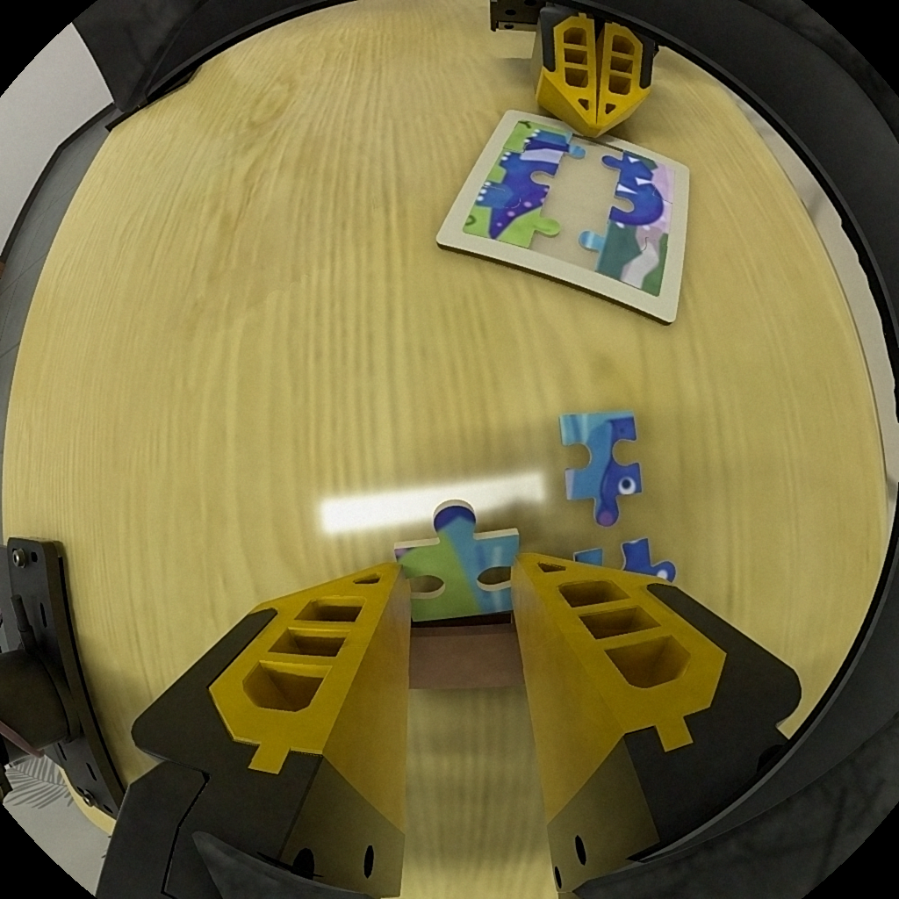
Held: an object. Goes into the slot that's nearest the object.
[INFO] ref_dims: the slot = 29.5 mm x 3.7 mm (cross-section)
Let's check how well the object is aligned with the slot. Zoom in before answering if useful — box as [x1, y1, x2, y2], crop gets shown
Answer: [370, 480, 570, 680]
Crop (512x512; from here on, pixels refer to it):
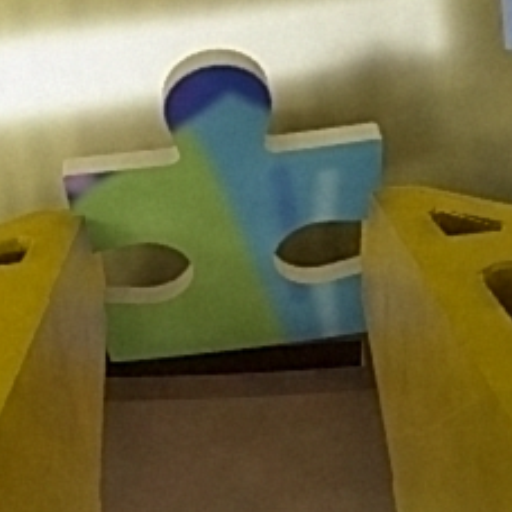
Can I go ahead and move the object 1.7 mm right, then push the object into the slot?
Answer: No. That move goes the wrong way. Tilt the object's back end 6° away from the camera, pivoting on its leading end. Twist it 6° clockwise, as seen from its back end. Shift the object 1.7 mm left. Then push it straight in.
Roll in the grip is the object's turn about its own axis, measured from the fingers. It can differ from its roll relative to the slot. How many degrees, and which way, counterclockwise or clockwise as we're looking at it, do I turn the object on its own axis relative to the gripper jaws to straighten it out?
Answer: 3 degrees clockwise
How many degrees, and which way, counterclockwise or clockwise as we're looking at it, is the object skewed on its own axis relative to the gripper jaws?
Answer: 3 degrees counterclockwise
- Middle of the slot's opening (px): (227, 361)
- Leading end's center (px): (240, 340)
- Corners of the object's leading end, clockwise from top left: (110, 346), (368, 315), (371, 330), (111, 362)
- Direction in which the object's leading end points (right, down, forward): [0.08, 0.85, 0.52]
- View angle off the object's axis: 34°
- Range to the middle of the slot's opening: 11.3 cm
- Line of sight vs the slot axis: 39°
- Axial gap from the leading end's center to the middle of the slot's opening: 3.3 mm
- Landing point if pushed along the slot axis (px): (242, 359)
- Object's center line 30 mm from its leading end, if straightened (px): (217, 122)
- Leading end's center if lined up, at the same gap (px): (224, 342)
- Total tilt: 6°
